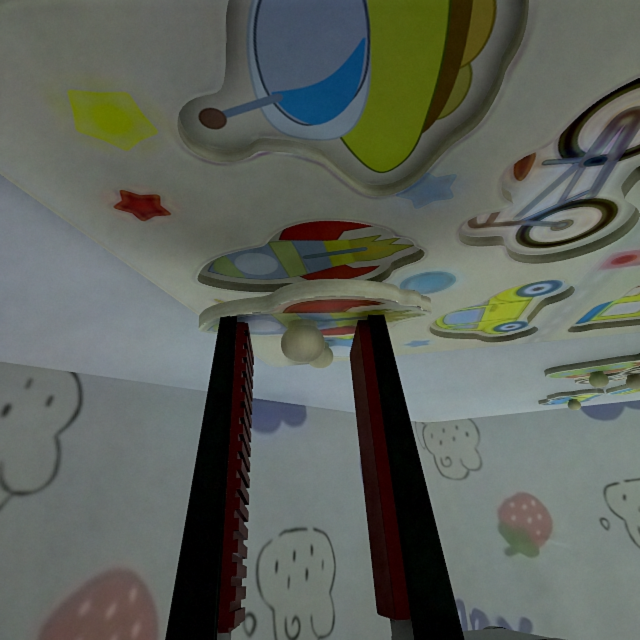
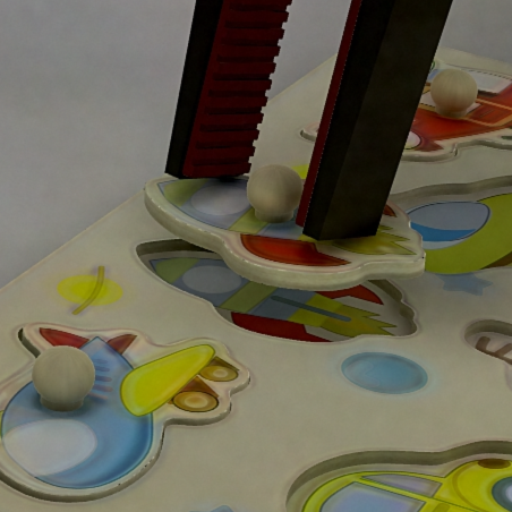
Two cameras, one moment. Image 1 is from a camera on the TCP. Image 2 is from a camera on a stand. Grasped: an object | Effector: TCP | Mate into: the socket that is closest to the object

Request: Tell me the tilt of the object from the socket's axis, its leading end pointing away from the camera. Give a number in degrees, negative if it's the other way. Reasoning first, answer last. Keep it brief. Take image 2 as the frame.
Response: If it were straight, the object would be seen about 65° from end-on
It's seen about 61° from end-on
Its back end leans 65 - 61 = 4° closer to the camera, so its leading end points farther from the camera
=> 4
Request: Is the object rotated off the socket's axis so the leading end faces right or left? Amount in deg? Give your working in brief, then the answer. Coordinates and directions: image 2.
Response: Leading end at [286, 234]
10 mm back along its center line: [288, 195]
If it were straight, that would be at [290, 194]
The difference has a component of 2.6 px left
At about 4.37 px/mm, that's 2.6 / 4.37 = 0.6 mm
Its back end leans asin(0.6 / 10) = 3° that way, so its leading end points right
=> right, 3°
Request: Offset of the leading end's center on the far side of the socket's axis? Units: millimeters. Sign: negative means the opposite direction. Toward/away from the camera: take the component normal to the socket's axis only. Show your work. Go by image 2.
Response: Image 2: leading end at [286, 234], socket at [278, 286]
Image 1: leading end at [312, 307], socket at [308, 266]
Let g be the gap along the axis, d the offset away from image 2's camera, and s the offset to the right in image 2
s ≈ 0.5 mm
In image 2 it looks 12.2 mm out along the axis: 0.9 g + 0.44 d = 12.2
In image 1 it looks 12.2 mm out along the axis: 0.89 g - 0.38 d - 0.26 s = 12.2
Solving: g = 13.7 mm, d = -0.3 mm
=> -0.3
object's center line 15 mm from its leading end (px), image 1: [313, 356]
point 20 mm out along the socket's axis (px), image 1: [310, 326]
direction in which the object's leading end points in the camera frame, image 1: [-0.03, -0.97, 0.26]
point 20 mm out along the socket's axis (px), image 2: [287, 208]
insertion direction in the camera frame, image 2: [-0.10, 0.89, 0.44]
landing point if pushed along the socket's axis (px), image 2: [280, 287]
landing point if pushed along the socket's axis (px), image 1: [310, 266]
